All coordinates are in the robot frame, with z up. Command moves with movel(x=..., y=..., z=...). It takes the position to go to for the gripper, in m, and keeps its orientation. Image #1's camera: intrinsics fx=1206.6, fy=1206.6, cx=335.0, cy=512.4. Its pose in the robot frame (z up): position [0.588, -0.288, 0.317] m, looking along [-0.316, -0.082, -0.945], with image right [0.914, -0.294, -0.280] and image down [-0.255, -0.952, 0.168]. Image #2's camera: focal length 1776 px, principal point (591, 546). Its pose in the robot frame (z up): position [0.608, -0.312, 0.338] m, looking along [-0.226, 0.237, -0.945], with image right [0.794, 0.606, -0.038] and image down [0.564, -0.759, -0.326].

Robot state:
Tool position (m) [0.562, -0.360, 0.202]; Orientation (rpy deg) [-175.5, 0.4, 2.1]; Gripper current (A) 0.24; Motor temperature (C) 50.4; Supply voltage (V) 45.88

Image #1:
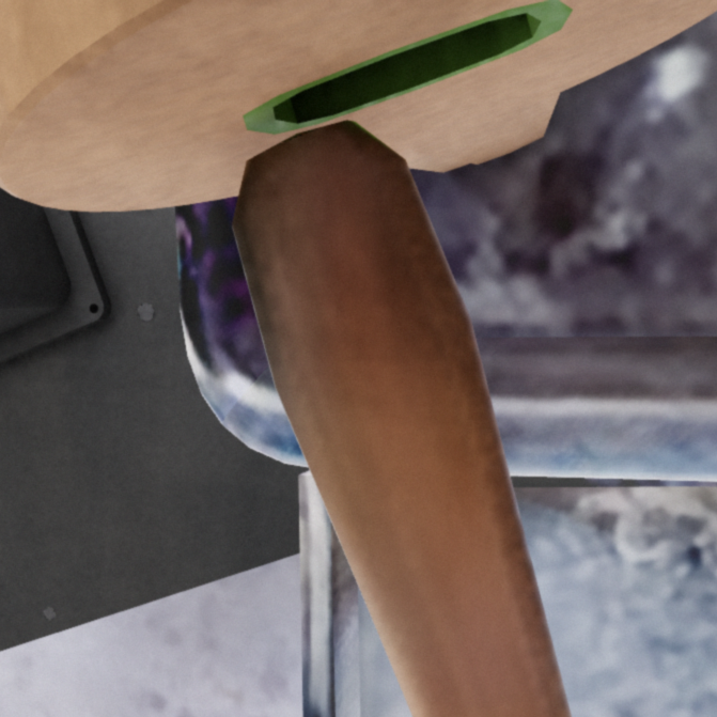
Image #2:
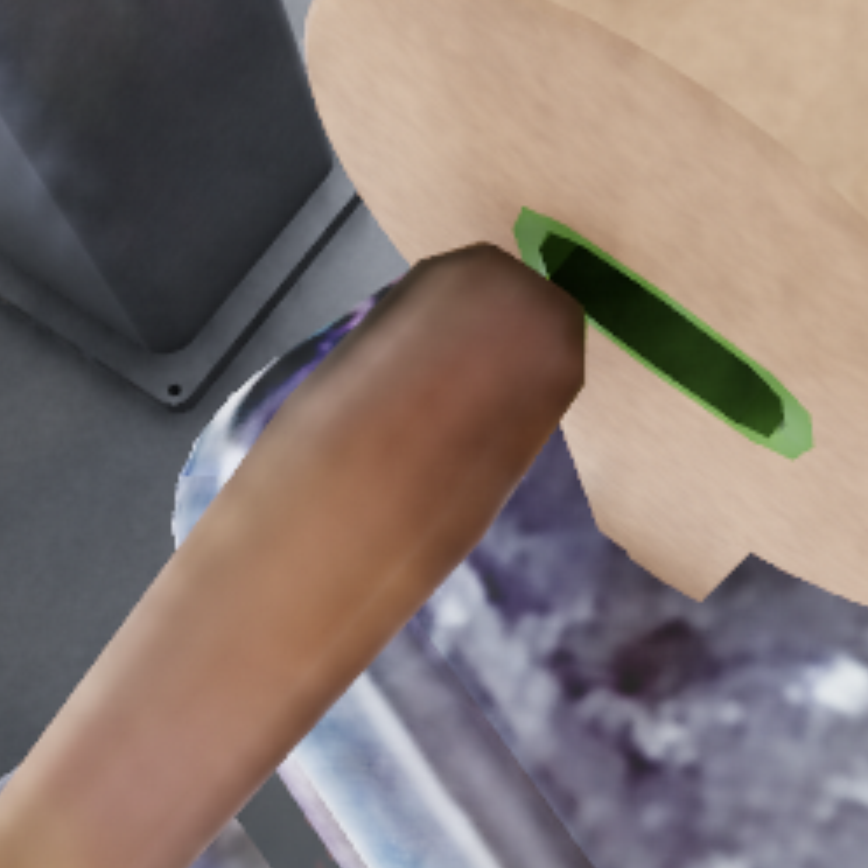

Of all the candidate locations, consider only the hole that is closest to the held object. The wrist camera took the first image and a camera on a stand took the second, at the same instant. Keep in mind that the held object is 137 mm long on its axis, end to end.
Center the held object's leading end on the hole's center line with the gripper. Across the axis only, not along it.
movel(x=0.573, y=-0.360, z=0.200)

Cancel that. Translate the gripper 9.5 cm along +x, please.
movel(x=0.657, y=-0.360, z=0.202)
